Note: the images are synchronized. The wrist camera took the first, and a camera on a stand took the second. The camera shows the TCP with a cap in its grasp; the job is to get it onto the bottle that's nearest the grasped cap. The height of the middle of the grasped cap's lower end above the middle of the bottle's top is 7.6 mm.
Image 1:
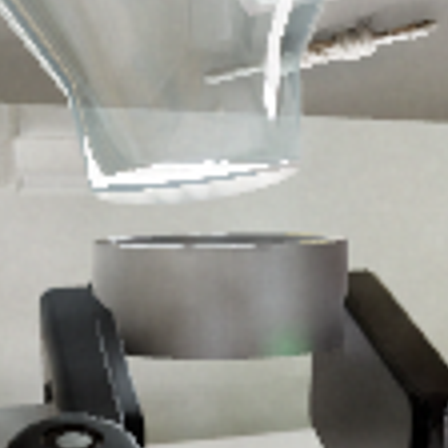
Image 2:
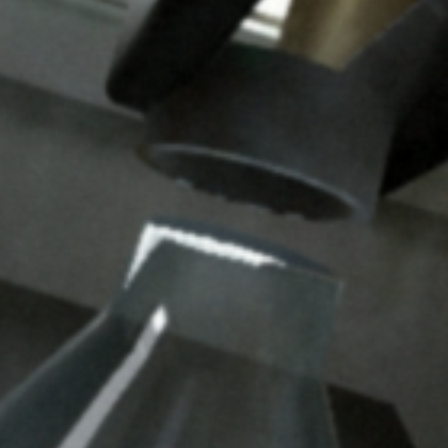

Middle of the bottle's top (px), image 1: [197, 177]
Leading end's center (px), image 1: [219, 239]
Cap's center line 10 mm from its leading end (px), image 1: [220, 325]
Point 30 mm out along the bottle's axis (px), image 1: [229, 434]
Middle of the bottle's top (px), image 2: [245, 249]
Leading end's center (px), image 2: [253, 188]
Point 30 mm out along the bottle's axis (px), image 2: [321, 16]
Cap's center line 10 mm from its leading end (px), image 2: [274, 112]
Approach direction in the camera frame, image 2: [-0.31, 0.95, 0.04]
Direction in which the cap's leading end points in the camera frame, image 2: [-0.26, 0.94, -0.22]
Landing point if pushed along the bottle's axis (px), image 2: [234, 246]
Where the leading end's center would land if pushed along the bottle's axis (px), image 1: [210, 175]
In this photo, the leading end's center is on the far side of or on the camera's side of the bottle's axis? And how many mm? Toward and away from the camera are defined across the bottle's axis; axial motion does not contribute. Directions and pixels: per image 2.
Camera's side, 0.7 mm
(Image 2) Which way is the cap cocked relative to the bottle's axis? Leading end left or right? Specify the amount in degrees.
Right, 2.0°
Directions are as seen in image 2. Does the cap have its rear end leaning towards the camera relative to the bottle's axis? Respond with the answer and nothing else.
No
